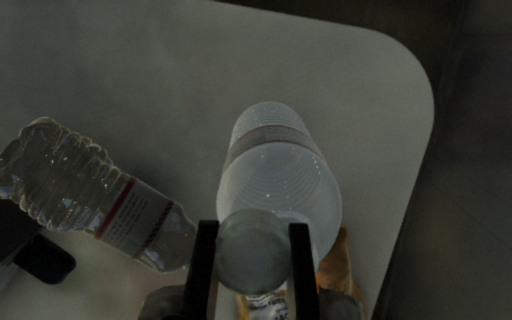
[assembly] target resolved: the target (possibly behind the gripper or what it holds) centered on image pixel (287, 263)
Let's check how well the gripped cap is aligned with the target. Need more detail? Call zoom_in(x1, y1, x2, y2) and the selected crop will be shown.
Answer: zoom_in(130, 100, 350, 320)
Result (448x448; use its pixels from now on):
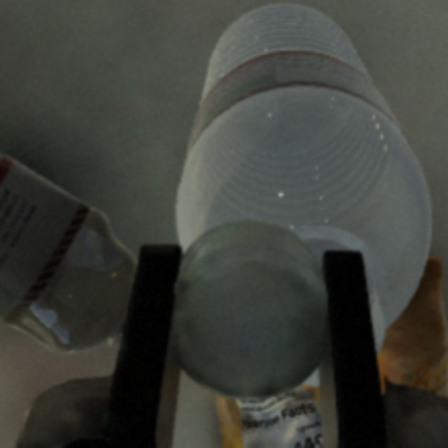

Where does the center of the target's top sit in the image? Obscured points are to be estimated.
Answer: [320, 332]

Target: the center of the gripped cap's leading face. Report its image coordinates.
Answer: [248, 292]

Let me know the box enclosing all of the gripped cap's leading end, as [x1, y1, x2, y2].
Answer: [172, 219, 324, 363]

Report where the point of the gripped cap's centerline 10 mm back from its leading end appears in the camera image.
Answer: [249, 316]

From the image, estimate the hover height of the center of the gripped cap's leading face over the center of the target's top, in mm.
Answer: 3.7 mm

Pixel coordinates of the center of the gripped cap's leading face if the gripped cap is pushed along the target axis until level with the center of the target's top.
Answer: [249, 281]

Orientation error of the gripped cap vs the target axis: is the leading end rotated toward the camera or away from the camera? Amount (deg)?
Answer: Away, 8 degrees

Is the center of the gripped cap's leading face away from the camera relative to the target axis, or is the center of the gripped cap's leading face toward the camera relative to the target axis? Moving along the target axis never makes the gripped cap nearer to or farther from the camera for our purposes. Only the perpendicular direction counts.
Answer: Toward

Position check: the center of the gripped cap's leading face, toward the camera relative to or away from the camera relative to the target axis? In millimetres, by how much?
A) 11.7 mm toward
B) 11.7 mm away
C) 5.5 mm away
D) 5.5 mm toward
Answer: A

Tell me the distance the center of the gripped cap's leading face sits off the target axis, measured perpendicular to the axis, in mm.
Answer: 17.2 mm

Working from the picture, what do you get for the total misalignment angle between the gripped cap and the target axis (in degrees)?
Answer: 8 degrees
